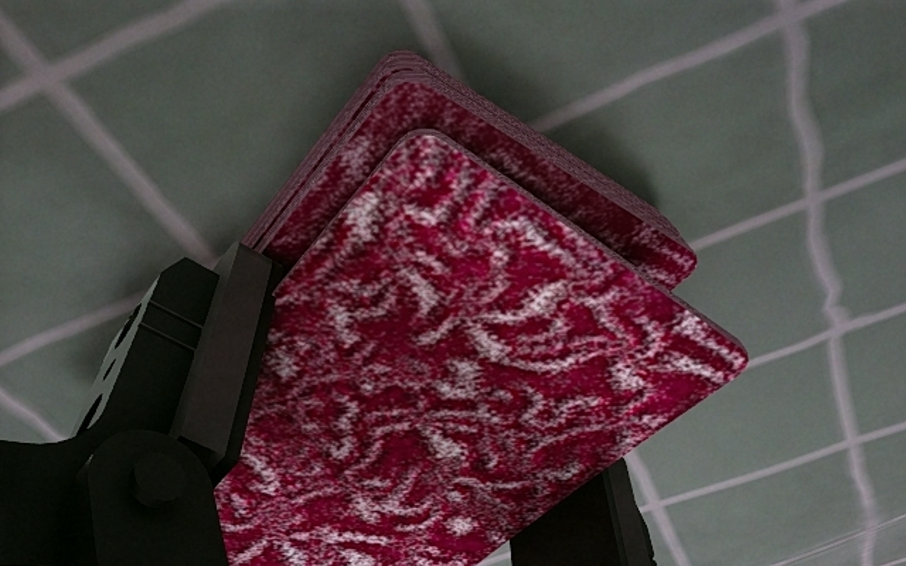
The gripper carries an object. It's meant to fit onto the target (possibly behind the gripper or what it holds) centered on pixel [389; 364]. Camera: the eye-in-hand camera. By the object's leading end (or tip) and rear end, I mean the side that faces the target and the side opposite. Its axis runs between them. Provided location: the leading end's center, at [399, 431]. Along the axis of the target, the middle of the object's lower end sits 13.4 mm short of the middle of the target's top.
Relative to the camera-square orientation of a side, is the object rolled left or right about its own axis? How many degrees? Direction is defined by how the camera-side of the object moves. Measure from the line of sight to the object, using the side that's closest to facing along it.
Right, 34.7 degrees

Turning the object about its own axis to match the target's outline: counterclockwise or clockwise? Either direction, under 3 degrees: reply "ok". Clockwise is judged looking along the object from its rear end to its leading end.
ok

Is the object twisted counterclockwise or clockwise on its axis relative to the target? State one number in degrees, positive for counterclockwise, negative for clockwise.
-0.2

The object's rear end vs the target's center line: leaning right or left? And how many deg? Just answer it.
Left, 6.9 degrees

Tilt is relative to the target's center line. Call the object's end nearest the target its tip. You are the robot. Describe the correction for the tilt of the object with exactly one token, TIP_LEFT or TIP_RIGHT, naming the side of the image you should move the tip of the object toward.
TIP_LEFT

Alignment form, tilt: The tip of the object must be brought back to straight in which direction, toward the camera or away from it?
The tip must be brought back 5.2° toward the camera.

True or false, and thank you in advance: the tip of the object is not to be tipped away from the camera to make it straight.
True

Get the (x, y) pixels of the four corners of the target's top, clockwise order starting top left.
[403, 64], [708, 256], [381, 543], [94, 465]

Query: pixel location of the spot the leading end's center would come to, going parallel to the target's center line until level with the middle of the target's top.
[390, 365]

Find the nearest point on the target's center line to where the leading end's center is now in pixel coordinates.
[398, 430]
